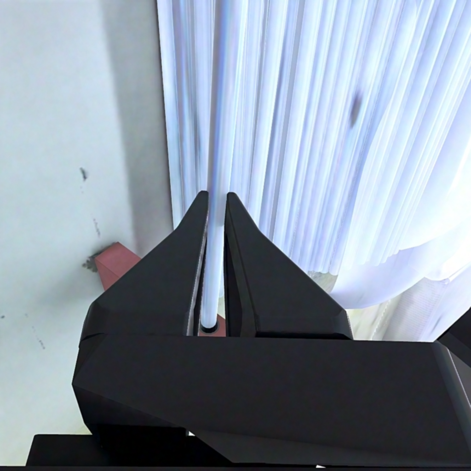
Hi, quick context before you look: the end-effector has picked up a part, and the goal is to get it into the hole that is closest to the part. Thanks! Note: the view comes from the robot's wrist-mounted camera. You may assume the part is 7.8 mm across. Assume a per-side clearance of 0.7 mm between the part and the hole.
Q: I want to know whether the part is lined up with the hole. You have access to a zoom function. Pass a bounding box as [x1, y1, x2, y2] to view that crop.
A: [170, 280, 270, 380]
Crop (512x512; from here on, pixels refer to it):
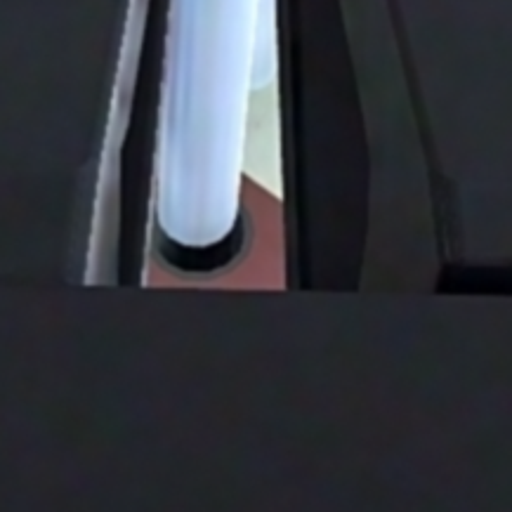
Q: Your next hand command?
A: Swing the part's back end 3.5° left and 4.8° farther from the camera, pivoting on its leading end. Then guide it straight in.
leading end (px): (196, 212)
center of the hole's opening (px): (199, 233)
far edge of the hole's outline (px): (197, 194)
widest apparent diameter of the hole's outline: 91 px
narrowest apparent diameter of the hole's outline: 77 px
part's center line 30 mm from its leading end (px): (208, 45)
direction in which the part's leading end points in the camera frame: [-0.08, 0.64, 0.77]
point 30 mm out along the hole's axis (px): (189, 48)
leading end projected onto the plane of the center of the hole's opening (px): (197, 231)
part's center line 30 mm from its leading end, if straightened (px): (186, 23)
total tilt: 5.9°
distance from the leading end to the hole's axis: 0.2 mm
